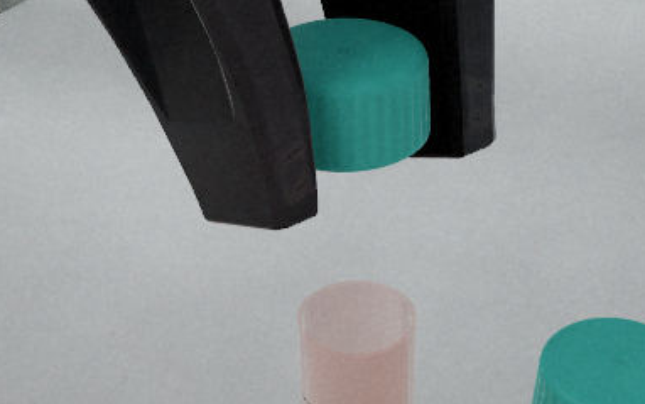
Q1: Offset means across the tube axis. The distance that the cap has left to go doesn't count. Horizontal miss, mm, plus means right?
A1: -1 mm
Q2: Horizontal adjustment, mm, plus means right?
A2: 1 mm
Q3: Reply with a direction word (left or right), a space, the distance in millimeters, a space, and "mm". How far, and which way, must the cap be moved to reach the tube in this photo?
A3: right 1 mm
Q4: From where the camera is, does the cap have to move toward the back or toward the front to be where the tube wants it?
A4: back
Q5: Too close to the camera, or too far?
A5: Too close.
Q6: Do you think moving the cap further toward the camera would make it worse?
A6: Yes
